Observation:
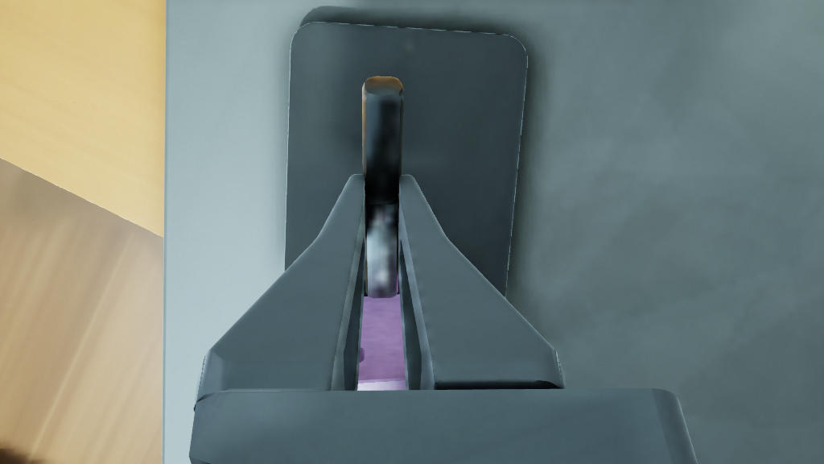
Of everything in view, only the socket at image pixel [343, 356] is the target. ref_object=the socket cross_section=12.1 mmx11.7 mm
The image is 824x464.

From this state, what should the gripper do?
Swing the gripped part's tail end 3° left and 28° away from the camera, pivoting on its leading end. Move the gripped part 11.8 mm left and 2.1 mm away from the camera. Then guide it straight in.
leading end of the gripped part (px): [381, 287]
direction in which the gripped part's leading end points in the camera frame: [-0.03, 0.76, 0.65]
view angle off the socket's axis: 68°
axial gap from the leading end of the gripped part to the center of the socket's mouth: 19.1 mm
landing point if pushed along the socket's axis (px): [386, 355]
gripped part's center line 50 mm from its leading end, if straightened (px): [367, 97]
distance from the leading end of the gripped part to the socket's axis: 12.0 mm
